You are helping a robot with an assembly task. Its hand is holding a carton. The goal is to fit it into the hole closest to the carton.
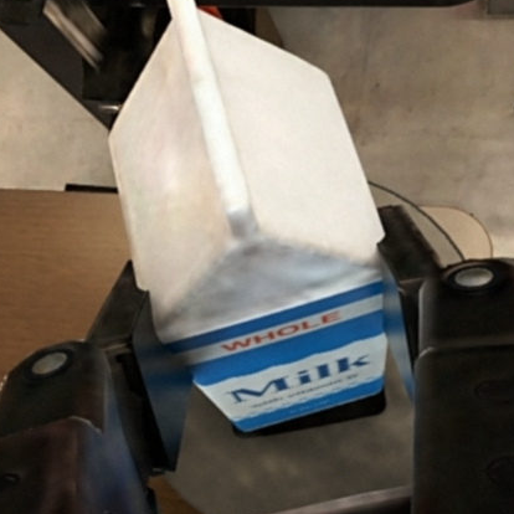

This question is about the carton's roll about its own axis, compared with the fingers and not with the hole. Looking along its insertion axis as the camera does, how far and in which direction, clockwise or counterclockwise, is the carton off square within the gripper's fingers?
It's 5° counterclockwise off square in the fingers.
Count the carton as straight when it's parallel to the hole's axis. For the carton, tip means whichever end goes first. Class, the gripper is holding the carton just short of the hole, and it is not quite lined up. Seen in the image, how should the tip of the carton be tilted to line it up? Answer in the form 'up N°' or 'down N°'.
up 10°
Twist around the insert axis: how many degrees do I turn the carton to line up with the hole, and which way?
7°, clockwise
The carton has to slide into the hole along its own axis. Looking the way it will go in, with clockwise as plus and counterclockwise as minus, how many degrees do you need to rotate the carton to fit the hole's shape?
+7°
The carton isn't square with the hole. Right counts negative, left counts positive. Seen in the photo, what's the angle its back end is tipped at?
-5°
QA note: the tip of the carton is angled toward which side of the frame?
Left
